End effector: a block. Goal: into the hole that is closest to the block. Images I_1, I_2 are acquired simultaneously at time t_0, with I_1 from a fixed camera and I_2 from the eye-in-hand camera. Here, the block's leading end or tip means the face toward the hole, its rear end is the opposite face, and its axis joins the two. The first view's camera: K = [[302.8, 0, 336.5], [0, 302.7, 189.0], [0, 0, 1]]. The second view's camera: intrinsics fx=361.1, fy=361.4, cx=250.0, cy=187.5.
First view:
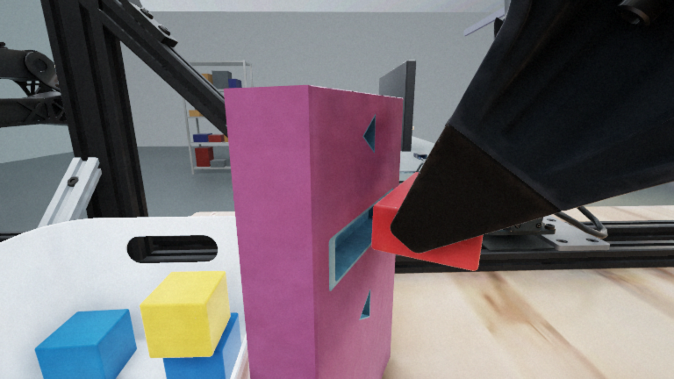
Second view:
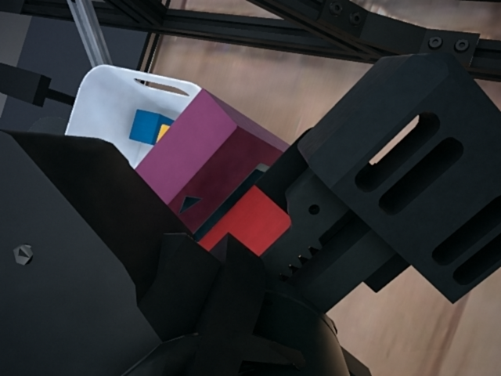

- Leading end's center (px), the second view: (231,214)
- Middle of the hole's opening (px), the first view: (368,227)
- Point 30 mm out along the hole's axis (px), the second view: (256,247)
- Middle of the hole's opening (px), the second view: (225,207)
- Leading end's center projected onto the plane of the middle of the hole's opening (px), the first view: (373,199)
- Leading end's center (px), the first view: (396,202)
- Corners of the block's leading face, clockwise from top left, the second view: (264,173), (274,177), (203,250), (188,251)
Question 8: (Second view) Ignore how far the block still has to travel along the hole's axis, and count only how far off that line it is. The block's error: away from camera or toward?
Toward the camera.
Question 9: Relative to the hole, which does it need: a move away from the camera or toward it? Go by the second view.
away
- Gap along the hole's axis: 9.8 mm
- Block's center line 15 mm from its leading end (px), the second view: (248,234)
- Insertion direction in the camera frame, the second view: [-0.60, -0.71, 0.38]
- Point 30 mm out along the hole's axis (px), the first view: (447,241)
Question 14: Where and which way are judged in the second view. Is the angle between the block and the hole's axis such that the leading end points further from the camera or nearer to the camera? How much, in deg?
1° nearer
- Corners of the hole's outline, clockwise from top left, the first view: (335,237), (391,191), (389,221), (335,282)
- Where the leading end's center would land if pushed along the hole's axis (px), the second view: (221,201)
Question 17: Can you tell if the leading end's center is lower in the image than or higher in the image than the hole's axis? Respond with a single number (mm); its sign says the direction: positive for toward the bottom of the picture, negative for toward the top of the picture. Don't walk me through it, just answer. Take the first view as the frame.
-11.5
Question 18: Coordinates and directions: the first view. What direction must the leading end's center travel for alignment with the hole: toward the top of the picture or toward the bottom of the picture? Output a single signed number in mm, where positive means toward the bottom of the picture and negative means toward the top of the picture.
+11.5
